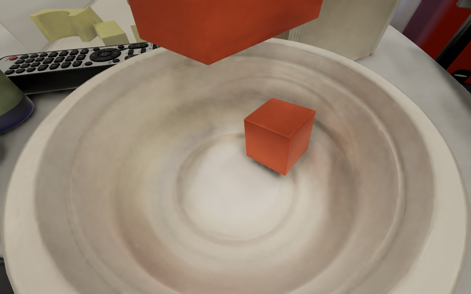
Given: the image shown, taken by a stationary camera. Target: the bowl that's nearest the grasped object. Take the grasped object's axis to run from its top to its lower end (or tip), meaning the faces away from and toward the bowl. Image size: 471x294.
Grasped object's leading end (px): (241, 27)
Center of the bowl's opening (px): (233, 109)
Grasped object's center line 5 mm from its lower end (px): (241, 9)
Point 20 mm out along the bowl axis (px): (232, 63)
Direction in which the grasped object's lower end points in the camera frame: [0.00, 0.70, 0.71]
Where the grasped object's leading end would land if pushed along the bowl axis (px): (240, 95)

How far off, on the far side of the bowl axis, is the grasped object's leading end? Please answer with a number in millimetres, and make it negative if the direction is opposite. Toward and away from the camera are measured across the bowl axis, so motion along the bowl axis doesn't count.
9.8

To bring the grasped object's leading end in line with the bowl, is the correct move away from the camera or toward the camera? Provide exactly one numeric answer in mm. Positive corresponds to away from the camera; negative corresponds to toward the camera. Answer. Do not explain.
-9.8

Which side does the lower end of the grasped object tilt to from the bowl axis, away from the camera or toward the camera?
Toward
